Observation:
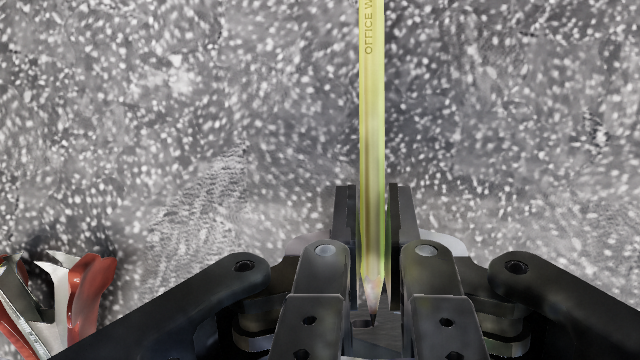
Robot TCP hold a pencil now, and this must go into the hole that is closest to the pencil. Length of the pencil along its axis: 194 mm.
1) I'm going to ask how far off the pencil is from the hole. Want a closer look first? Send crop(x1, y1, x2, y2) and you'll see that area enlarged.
crop(300, 240, 420, 360)
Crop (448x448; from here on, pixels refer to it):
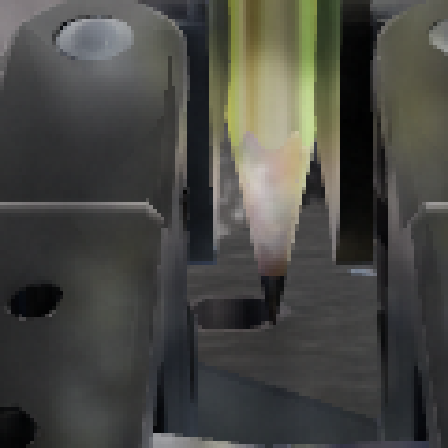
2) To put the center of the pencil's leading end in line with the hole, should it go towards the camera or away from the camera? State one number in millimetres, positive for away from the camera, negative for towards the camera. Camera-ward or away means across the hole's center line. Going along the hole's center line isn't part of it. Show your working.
Leading end at (273, 323), hole at (231, 312)
Gap along the axis ≈ 0.1 mm
Pushed straight in, it lands at (273, 324)
Its miss has a component of 13.5 px towards the camera
Scale that way ≈ 4.06 px/mm
Offset = 13.5 / 4.06 = 3.3 mm
Answer: +3.3
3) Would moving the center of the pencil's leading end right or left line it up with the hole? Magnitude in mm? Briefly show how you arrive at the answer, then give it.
Leading end at (273, 323), hole at (231, 312)
Gap along the axis ≈ 0.1 mm
Pushed straight in, it lands at (273, 324)
Its miss has a component of 41.2 px right
Scale that way ≈ 11.54 px/mm
Offset = 41.2 / 11.54 = 3.6 mm
Answer: 3.6 mm left
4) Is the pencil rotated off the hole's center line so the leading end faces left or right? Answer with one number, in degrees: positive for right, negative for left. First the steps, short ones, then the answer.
Leading end at (273, 323)
20 mm back along its center line: (271, 94)
If it were straight, that would be at (258, 94)
The difference has a component of 13.9 px right
At about 11.78 px/mm, that's 13.9 / 11.78 = 1.2 mm
Its back end leans asin(1.2 / 20) = 3° that way, so its leading end points left
Answer: -3
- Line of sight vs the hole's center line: 70°
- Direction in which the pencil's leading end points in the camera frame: [0.01, 1.00, 0.07]
